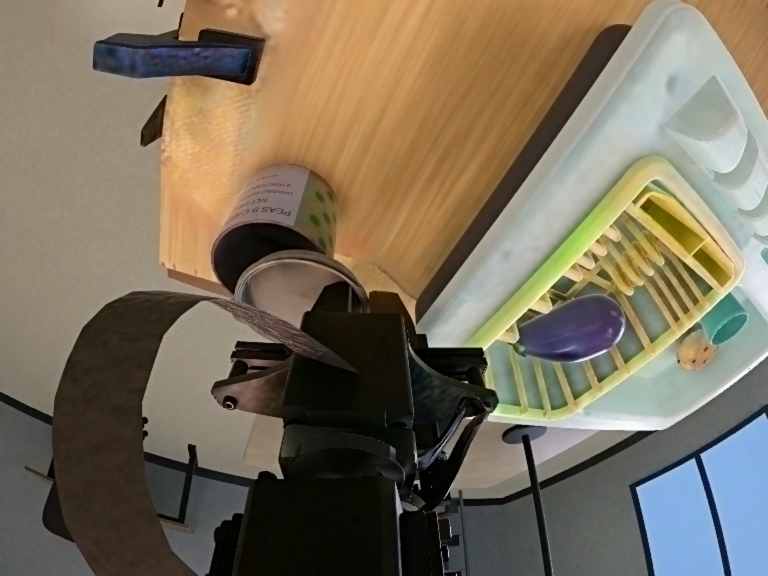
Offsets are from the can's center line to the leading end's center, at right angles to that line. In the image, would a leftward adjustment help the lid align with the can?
Yes
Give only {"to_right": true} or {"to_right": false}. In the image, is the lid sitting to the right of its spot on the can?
{"to_right": true}
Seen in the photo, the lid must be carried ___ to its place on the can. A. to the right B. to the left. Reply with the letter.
B
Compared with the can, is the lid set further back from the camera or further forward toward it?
Further back
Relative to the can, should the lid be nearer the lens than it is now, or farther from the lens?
Nearer
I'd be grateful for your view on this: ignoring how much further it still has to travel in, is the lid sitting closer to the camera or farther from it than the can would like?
farther
